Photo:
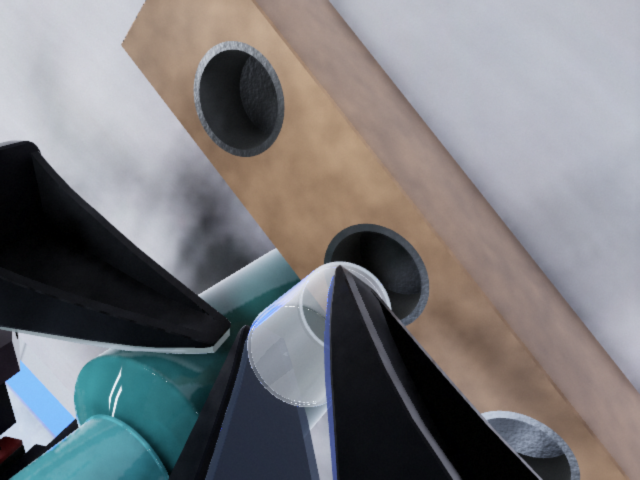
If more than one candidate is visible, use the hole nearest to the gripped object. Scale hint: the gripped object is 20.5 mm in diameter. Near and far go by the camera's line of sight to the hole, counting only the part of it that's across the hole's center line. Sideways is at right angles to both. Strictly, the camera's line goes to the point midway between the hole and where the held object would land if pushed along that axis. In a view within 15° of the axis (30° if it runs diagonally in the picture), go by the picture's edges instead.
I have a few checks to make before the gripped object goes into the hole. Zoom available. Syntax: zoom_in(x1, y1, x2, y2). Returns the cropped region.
zoom_in(220, 180, 460, 420)
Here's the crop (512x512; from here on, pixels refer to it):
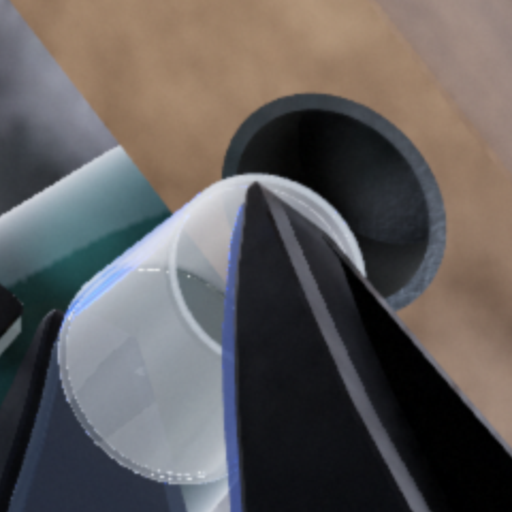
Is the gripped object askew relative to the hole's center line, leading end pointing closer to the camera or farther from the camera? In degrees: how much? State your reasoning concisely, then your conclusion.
If it were straight, the gripped object would be seen about 40° from end-on
It's seen about 28° from end-on
Its tail end leans 40 - 28 = 12° closer to the camera, so its leading end points farther from the camera
=> Farther, 12°
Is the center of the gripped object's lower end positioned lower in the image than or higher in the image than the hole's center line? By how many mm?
Lower, 0.3 mm
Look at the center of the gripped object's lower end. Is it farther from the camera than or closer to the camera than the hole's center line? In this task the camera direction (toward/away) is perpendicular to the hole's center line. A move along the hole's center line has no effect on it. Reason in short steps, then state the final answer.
Leading end at (265, 274), hole at (328, 209)
Gap along the axis ≈ 8.3 mm
Pushed straight in, it lands at (301, 239)
Its miss has a component of 40.1 px farther from the camera
Scale that way ≈ 7.8 px/mm
Offset = 40.1 / 7.8 = 5.1 mm
=> Farther
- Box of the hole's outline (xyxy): [235, 109, 428, 304]
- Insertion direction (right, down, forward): [0.50, -0.34, 0.80]
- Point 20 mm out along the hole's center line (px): (233, 299)
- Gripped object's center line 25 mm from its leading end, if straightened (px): (124, 408)
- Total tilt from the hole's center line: 12°
